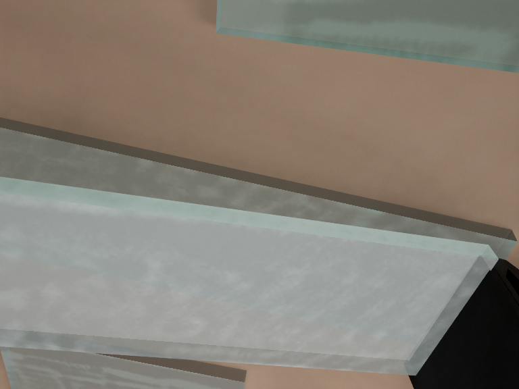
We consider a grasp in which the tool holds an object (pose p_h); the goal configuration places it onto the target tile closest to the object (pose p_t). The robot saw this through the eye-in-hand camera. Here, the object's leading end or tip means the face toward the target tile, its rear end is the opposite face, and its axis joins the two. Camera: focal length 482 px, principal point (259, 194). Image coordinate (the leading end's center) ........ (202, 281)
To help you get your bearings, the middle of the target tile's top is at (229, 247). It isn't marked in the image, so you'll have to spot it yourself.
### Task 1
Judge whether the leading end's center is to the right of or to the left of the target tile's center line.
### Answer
left

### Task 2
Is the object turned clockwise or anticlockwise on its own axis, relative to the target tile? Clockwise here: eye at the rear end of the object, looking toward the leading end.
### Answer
clockwise

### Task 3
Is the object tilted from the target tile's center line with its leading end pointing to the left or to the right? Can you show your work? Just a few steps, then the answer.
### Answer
Leading end at (202, 281)
10 mm back along its center line: (203, 338)
If it were straight, that would be at (184, 337)
The difference has a component of 17.7 px to the right
At about 7.96 px/mm, that's 17.7 / 7.96 = 2.2 mm
Its rear end leans asin(2.2 / 10) = 13° that way, so its leading end points to the left
Answer: left

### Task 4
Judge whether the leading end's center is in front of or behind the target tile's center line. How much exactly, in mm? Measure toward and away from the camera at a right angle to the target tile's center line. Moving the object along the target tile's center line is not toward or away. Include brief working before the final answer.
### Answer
Leading end at (202, 281), target tile at (229, 247)
Gap along the axis ≈ 12.4 mm
Pushed straight on, it lands at (220, 227)
Its miss has a component of 16.2 px toward the viewer
Scale that way ≈ 4.54 px/mm
Offset = 16.2 / 4.54 = 3.6 mm
Answer: in front, 3.6 mm

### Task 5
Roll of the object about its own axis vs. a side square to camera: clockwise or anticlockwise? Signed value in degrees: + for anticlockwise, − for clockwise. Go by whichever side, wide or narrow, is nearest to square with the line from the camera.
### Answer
-10
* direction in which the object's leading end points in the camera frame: [-0.10, -0.58, 0.81]
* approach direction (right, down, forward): [0.13, -0.57, 0.81]
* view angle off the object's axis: 45 degrees
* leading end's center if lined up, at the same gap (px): (214, 302)
